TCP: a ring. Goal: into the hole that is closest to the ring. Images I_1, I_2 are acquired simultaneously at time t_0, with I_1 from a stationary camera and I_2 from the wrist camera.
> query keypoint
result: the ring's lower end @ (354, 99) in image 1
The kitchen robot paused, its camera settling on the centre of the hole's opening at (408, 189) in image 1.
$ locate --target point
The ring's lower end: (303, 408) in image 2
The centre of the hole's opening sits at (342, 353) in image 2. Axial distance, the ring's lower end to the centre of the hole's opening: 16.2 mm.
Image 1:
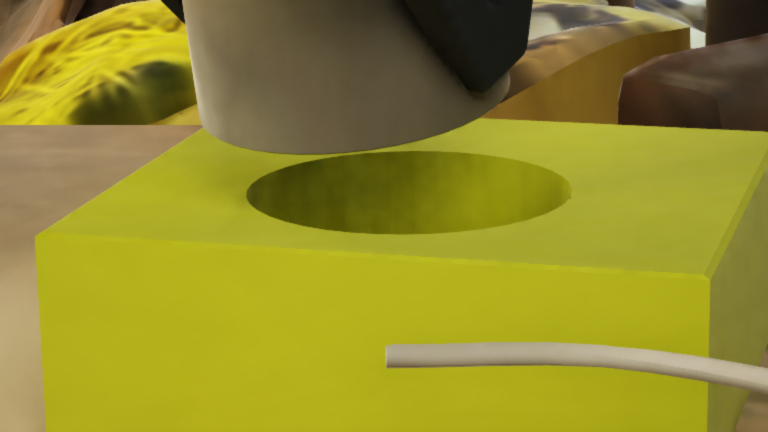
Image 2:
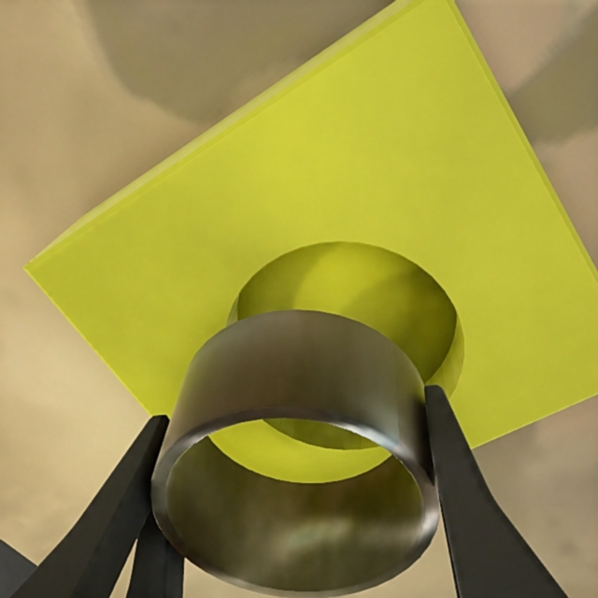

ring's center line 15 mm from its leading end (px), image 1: (345, 19)
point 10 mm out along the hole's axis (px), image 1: (408, 135)
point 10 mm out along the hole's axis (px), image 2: (340, 375)
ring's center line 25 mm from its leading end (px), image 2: (294, 496)
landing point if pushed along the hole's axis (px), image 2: (309, 371)
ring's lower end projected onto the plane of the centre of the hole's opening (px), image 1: (356, 187)
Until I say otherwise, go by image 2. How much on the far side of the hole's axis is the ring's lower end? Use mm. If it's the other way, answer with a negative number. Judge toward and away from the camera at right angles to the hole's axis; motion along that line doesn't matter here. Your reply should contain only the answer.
6.3
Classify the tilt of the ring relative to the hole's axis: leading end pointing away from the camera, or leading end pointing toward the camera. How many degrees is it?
toward, 8.1°
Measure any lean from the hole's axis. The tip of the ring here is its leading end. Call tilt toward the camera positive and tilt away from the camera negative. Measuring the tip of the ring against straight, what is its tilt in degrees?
+8.1°
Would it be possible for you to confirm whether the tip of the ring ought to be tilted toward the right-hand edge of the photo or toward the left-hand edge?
It ought to be tilted toward the right-hand edge.
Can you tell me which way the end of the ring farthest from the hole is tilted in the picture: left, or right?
Right
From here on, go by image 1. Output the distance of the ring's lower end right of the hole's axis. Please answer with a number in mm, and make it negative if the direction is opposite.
-9.4
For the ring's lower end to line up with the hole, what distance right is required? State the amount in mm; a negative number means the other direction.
9.4
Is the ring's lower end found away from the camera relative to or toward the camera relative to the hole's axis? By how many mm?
away, 2.5 mm
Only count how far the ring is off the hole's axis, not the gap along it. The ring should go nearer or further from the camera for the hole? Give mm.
Nearer, 2.5 mm.
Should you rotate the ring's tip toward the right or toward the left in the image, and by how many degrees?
Toward the left, 5.3°
